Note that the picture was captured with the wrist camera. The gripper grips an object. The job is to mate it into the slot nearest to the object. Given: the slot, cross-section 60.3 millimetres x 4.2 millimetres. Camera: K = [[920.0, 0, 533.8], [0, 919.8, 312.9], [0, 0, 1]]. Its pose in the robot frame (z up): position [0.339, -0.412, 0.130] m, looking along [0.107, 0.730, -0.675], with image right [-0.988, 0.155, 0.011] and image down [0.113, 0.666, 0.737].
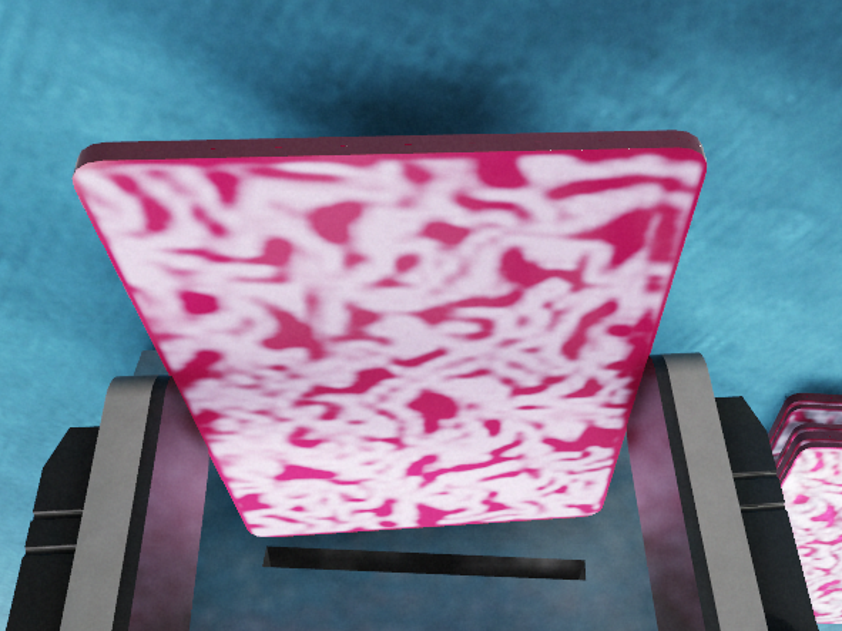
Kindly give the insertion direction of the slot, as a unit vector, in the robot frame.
[0.26, 0.96, 0.00]
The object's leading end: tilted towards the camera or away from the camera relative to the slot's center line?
Away
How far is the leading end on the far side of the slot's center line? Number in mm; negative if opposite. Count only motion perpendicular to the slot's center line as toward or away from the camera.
-3.0
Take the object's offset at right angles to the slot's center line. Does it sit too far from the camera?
No.
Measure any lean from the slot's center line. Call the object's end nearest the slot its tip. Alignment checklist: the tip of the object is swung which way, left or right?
right
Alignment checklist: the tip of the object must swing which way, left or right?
left
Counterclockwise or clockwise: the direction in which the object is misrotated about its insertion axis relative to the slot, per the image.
counterclockwise
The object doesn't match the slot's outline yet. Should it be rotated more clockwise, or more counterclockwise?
It should be rotated more clockwise.
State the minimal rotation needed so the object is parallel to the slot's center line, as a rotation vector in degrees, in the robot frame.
[7, -2, -3]
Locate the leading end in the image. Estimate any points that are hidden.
(429, 520)
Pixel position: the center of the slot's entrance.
(427, 563)
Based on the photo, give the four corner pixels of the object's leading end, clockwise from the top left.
(257, 524), (594, 503), (596, 515), (256, 538)
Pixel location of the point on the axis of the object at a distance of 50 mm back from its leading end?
(417, 365)
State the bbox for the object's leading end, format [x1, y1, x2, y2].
[256, 503, 596, 538]
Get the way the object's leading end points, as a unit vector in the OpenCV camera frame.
[-0.06, 0.57, 0.82]
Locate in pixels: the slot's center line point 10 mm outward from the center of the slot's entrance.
(428, 537)
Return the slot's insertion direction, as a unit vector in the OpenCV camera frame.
[-0.11, 0.67, 0.73]
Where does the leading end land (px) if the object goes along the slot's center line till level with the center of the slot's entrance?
(426, 578)
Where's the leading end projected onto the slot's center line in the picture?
(430, 504)
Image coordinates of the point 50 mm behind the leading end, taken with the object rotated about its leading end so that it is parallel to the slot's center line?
(439, 324)
